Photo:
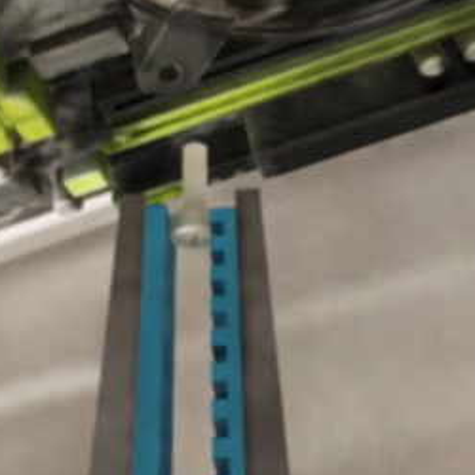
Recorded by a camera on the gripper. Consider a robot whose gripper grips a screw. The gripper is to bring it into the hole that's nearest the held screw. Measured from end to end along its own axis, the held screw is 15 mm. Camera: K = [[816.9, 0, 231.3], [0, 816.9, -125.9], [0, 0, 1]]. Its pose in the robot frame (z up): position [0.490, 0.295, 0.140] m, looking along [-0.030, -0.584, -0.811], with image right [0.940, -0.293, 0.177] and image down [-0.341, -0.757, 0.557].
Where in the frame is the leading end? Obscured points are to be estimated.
(195, 146)
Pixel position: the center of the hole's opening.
(169, 75)
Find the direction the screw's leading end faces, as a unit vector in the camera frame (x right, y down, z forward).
[-0.03, -0.69, 0.73]
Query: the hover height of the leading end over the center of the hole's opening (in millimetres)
17.2 mm
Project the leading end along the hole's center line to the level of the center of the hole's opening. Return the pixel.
(181, 67)
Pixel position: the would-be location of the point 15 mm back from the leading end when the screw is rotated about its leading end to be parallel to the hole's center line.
(209, 230)
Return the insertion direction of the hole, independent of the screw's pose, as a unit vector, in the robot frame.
[0.00, 0.00, -1.00]
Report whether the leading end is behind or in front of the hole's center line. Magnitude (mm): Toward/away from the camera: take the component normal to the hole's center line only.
in front, 1.4 mm
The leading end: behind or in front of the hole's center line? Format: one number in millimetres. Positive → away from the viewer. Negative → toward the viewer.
-1.4
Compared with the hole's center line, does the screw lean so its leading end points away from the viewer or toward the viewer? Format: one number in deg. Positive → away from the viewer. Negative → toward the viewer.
-8
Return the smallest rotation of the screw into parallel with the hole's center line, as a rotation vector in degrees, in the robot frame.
[-6, 11, 0]
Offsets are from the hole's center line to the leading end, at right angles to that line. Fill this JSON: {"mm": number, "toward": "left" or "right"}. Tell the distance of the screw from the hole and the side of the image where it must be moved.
{"mm": 2.4, "toward": "left"}
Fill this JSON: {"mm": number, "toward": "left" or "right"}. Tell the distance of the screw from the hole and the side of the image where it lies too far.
{"mm": 2.4, "toward": "right"}
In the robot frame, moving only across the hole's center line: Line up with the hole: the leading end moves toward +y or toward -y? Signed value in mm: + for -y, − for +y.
0.8
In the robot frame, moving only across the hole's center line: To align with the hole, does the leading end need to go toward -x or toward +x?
-x
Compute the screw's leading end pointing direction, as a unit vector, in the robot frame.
[0.19, 0.10, -0.98]
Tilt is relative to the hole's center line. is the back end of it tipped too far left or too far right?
left
